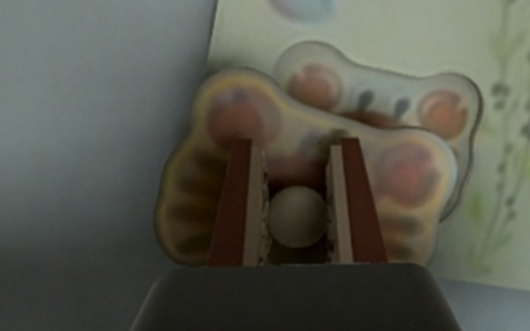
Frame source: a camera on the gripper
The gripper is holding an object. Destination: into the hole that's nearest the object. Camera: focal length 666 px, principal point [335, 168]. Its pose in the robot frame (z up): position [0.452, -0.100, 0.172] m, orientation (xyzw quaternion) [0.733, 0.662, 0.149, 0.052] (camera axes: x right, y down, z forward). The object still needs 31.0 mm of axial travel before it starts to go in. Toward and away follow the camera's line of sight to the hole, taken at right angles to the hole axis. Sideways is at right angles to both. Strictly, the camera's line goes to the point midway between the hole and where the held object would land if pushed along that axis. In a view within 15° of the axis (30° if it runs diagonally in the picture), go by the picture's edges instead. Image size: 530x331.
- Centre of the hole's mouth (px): [369, 141]
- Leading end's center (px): [306, 195]
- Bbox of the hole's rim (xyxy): [250, 41, 481, 232]
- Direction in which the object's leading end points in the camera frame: [-0.06, -0.24, 0.97]
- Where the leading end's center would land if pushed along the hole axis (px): [293, 158]
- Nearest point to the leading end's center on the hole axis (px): [398, 174]

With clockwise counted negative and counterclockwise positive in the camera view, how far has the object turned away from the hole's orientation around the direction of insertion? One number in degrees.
-5.6°

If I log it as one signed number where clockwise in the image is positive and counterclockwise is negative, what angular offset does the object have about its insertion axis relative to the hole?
5.6°

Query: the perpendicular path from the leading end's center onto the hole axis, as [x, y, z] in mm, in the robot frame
[-2.1, 20.1, 0.0]

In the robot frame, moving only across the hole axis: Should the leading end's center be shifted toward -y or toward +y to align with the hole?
+y

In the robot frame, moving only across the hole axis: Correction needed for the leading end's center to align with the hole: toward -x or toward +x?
-x

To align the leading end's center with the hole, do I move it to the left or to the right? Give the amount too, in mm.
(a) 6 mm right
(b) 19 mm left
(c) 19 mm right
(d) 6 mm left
c

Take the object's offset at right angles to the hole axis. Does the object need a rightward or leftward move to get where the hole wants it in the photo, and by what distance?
Rightward, 19 mm

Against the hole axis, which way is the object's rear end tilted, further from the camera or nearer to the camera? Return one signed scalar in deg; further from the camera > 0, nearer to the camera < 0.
-4.3

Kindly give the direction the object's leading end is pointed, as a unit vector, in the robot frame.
[0.04, 0.09, -1.00]
